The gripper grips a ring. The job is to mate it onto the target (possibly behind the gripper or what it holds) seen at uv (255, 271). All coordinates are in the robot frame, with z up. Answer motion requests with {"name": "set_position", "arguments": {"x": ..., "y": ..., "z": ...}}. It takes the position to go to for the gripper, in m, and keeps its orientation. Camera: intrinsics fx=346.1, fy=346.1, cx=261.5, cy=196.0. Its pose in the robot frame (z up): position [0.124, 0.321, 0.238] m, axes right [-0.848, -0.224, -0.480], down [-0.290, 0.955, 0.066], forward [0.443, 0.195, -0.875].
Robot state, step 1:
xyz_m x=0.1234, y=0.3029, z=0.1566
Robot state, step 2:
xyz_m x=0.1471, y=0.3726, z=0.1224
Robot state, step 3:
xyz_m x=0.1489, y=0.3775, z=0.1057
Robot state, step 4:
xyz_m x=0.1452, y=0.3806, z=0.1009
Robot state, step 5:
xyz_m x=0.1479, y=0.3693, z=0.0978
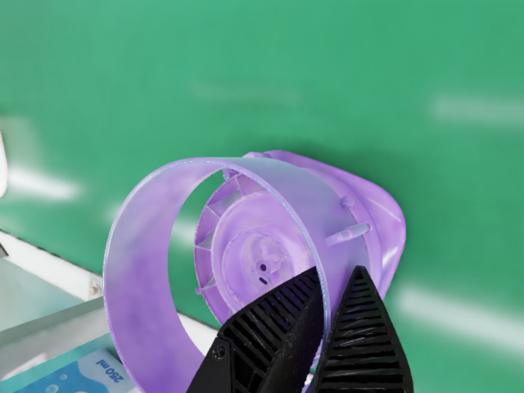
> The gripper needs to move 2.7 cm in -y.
{"name": "set_position", "arguments": {"x": 0.1479, "y": 0.3423, "z": 0.0978}}
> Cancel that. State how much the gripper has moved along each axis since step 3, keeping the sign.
x=-0.0010, y=-0.0082, z=-0.0079
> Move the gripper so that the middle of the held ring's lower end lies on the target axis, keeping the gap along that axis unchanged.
{"name": "set_position", "arguments": {"x": 0.1538, "y": 0.3752, "z": 0.0978}}
